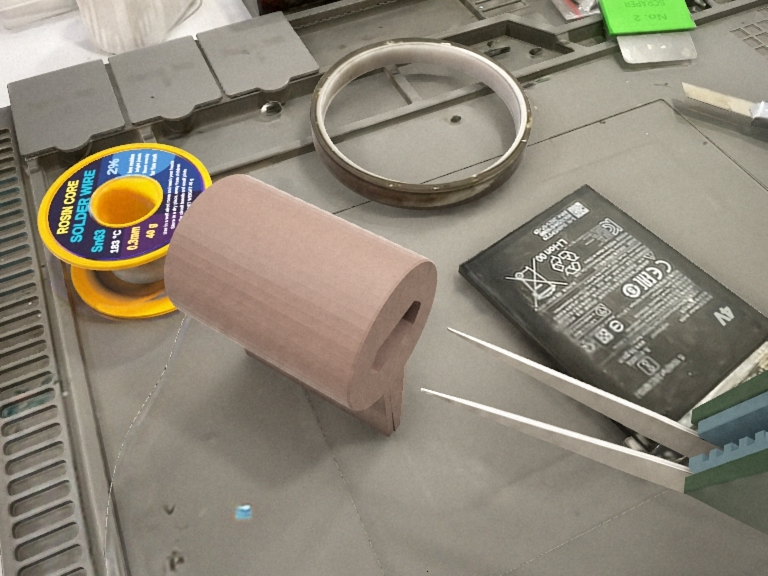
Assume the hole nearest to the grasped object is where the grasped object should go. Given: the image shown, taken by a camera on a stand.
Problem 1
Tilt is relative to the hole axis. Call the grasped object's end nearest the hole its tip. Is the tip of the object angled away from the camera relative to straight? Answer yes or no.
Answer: no
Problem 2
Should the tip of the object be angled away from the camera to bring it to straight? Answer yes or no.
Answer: yes
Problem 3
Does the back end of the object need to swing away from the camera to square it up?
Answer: No
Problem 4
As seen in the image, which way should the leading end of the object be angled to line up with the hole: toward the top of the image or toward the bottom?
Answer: top
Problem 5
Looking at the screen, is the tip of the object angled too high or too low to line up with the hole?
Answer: Too low
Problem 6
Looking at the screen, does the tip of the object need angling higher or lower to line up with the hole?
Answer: Higher
